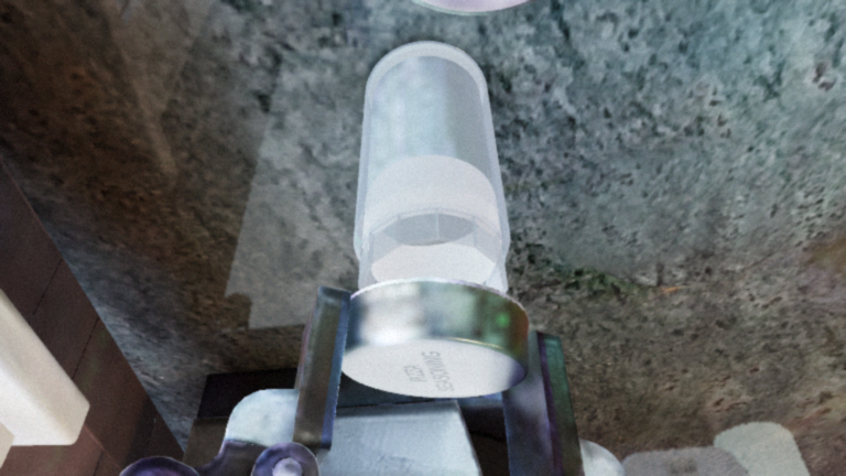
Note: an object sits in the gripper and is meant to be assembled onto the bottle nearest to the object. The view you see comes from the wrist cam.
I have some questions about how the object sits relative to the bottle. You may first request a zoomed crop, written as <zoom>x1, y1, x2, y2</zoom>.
<zoom>340, 150, 620, 430</zoom>
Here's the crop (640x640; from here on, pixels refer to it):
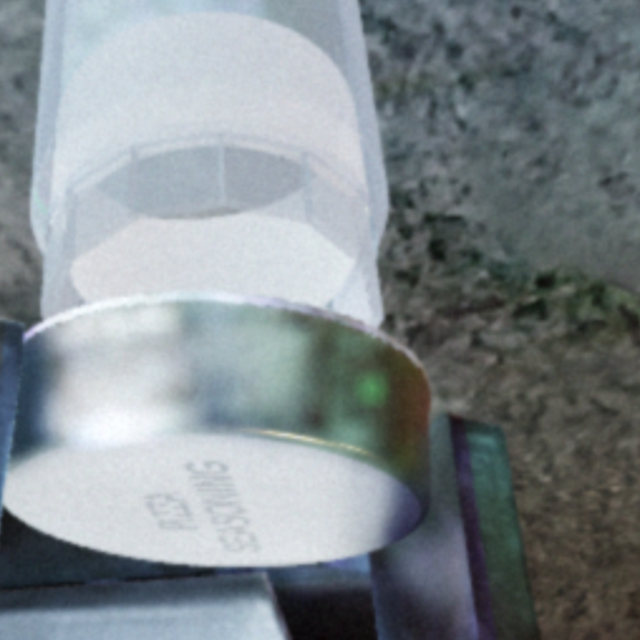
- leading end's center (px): (216, 382)
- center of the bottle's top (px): (213, 315)
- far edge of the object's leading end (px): (222, 454)
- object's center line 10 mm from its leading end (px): (212, 472)
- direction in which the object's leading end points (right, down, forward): [0.06, -0.87, 0.50]
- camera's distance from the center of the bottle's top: 16.0 cm

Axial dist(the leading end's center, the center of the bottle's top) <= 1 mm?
no
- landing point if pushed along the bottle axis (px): (213, 302)

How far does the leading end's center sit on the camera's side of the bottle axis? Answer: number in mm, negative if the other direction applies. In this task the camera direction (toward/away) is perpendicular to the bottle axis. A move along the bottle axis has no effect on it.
2.2

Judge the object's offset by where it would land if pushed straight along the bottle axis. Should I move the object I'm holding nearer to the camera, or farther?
I should move it farther.

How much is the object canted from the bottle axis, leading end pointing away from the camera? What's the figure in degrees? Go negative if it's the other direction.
-13

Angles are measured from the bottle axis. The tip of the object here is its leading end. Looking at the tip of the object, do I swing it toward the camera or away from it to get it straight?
Away

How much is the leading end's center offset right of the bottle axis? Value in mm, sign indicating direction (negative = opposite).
0.1

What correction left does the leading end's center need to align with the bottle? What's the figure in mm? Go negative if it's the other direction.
0.1

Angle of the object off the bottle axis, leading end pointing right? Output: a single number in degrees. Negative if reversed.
5
